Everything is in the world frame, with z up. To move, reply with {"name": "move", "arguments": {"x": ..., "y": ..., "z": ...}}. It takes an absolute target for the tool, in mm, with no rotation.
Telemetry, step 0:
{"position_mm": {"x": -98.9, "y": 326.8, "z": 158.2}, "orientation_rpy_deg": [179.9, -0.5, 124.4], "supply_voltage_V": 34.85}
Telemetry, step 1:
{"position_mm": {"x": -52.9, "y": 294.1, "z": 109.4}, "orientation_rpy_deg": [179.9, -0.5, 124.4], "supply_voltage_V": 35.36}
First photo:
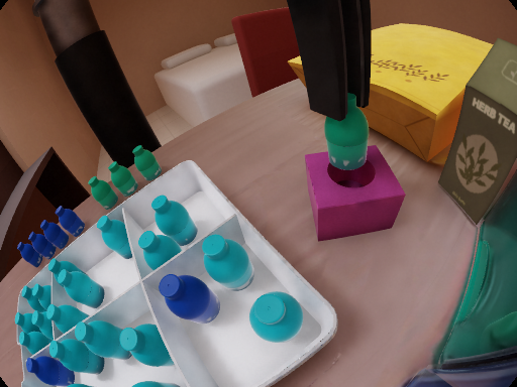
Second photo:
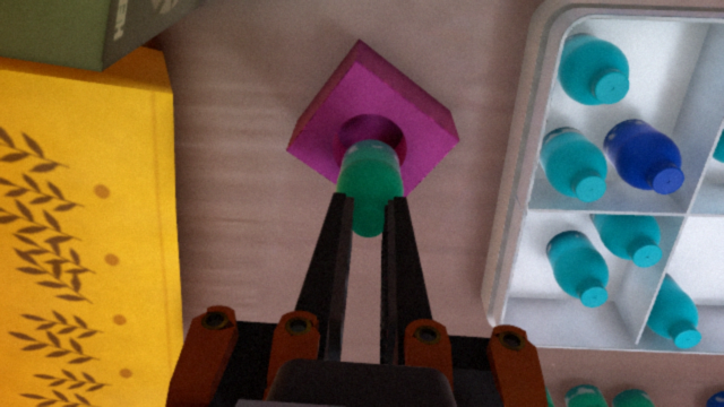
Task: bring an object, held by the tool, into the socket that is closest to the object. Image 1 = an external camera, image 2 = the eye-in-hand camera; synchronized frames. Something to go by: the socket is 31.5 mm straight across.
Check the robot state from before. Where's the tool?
{"x": -52.9, "y": 294.1, "z": 109.4}
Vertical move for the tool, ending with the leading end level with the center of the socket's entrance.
{"name": "move", "arguments": {"x": -52.9, "y": 294.1, "z": 101.6}}
